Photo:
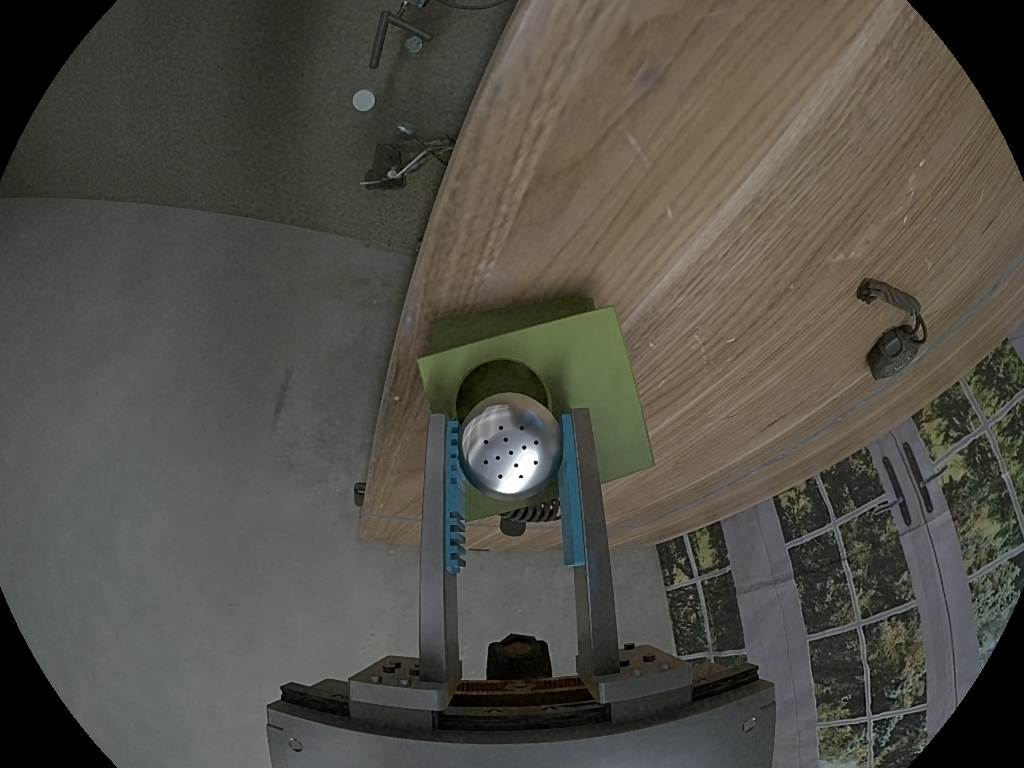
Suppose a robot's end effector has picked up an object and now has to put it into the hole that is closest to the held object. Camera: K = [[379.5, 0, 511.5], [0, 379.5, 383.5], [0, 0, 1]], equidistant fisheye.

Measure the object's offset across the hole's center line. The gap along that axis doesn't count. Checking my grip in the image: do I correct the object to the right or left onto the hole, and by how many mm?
Left, 2.4 mm
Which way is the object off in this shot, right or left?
It's off to the right.
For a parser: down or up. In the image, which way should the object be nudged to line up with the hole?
up
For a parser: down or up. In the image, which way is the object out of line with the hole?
down
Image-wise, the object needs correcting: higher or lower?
Higher
